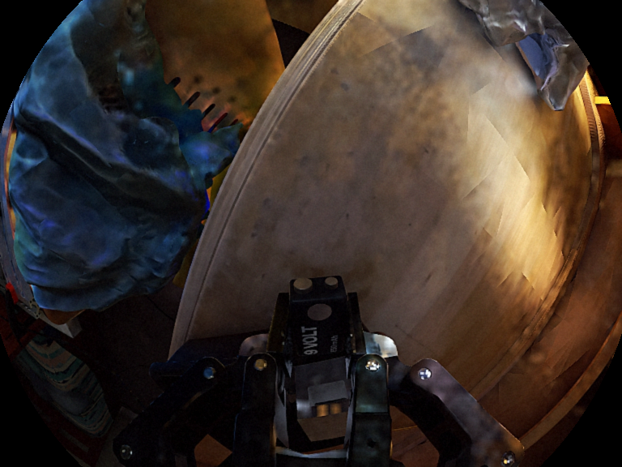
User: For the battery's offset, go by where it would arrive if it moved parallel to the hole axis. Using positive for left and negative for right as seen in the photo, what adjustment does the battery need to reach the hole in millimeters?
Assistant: +3 mm
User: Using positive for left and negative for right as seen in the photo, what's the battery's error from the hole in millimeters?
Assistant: -3 mm
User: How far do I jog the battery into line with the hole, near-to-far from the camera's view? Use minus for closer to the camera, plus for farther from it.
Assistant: -6 mm
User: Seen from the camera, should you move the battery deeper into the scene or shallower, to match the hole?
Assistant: Shallower
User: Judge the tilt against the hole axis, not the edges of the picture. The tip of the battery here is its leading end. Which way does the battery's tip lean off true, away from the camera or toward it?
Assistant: Away
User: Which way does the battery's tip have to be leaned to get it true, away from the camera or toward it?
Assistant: Toward
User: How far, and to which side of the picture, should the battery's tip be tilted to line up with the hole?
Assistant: 6° to the right
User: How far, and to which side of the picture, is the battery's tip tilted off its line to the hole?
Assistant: 6° to the left
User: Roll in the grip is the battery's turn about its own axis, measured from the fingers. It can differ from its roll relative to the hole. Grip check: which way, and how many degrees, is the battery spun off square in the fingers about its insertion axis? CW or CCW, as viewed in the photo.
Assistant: CCW 7°
